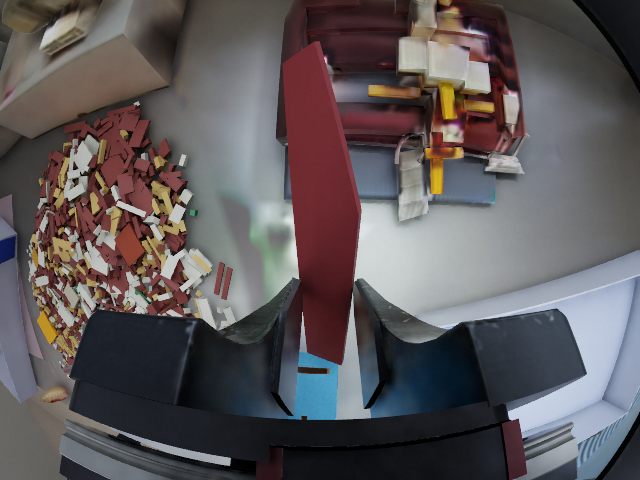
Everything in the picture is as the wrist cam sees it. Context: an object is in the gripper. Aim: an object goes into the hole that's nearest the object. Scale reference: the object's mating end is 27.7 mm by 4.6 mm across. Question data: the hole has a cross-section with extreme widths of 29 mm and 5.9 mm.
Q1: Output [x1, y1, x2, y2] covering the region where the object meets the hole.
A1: [220, 260, 400, 440]
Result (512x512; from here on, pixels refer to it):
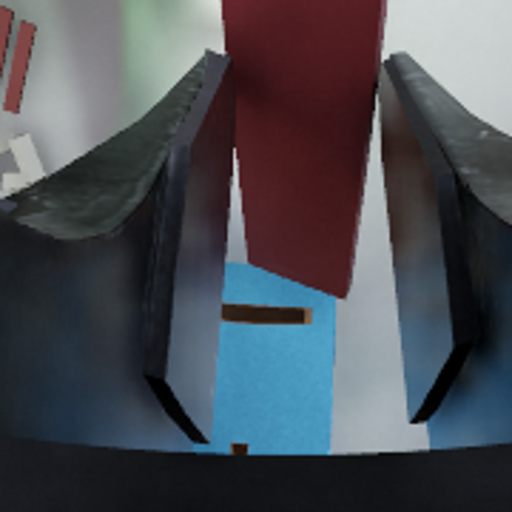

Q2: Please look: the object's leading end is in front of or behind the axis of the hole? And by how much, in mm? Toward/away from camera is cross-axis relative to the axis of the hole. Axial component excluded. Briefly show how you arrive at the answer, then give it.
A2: Leading end at (298, 276), hole at (254, 314)
Gap along the axis ≈ 27.7 mm
Pushed straight in, it lands at (298, 327)
Its miss has a component of 14.4 px toward the viewer
Scale that way ≈ 2.93 px/mm
Offset = 14.4 / 2.93 = 4.9 mm
Answer: in front, 4.9 mm

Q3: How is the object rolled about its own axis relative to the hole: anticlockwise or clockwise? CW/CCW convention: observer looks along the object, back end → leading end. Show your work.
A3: Across its leading end, its midline runs from (251, 258) to (348, 294)
Matched to the hole, that would run from (246, 273) to (351, 278)
So it's rolled about 20° clockwise
Answer: clockwise

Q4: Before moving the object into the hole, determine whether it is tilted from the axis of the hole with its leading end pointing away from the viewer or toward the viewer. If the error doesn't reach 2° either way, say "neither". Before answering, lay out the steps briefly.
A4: If it were straight, the object would be seen about 33° from end-on
It's seen about 26° from end-on
Its back end leans 33 - 26 = 7° toward the viewer, so its leading end points away from the viewer
Answer: away

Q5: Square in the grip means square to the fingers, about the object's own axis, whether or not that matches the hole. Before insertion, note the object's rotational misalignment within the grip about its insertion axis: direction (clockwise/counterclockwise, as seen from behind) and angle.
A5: Clockwise, 24°

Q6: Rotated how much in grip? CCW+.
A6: -24°

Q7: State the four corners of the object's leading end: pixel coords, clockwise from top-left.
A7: (254, 252), (350, 288), (345, 301), (247, 264)

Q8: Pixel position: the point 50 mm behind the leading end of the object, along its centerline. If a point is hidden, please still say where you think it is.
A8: (297, 174)

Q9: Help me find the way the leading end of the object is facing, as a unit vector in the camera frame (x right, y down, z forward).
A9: [0.02, 0.76, 0.65]

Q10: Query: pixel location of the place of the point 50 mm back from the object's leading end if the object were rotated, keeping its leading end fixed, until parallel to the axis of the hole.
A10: (299, 151)

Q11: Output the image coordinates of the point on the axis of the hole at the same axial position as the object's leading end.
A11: (250, 262)
